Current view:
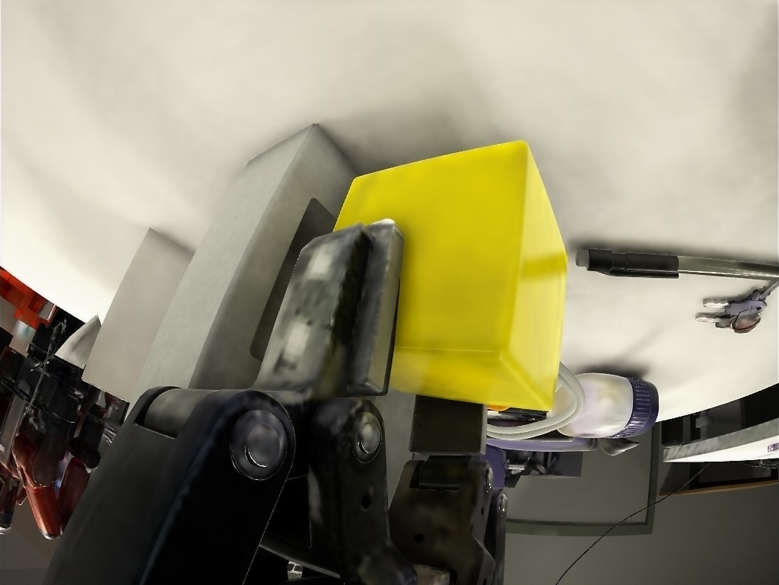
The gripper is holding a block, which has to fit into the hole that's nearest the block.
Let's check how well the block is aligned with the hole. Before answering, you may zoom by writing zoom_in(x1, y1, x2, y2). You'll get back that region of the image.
zoom_in(190, 40, 660, 510)
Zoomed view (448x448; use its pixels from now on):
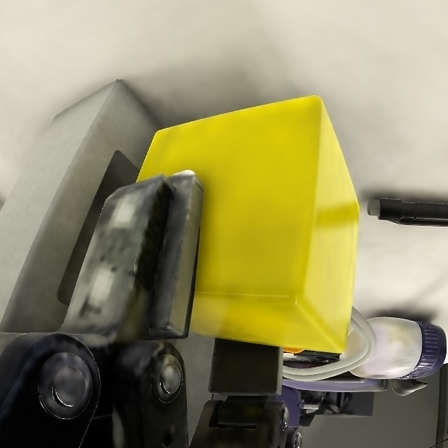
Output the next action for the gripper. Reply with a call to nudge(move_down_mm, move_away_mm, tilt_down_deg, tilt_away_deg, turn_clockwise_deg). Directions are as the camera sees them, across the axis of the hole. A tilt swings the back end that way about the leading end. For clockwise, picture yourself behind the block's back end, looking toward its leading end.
nudge(4.4, -5.4, -5, 2, 4)
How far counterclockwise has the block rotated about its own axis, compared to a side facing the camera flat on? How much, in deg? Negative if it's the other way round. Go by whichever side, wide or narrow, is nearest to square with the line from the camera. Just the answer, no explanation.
-27
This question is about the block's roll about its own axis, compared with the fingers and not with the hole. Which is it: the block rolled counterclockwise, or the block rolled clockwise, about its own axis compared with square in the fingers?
Counterclockwise
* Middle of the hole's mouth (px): [144, 258]
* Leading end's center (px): [179, 240]
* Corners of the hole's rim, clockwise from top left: [116, 147], [201, 232], [172, 357], [54, 298]
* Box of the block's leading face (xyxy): [95, 129, 231, 335]
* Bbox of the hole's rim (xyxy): [54, 147, 201, 357]
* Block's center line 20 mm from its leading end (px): [235, 239]
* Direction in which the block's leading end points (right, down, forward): [-0.80, 0.02, 0.59]
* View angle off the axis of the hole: 48°
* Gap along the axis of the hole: 10.3 mm
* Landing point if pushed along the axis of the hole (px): [154, 243]
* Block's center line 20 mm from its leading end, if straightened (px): [236, 232]
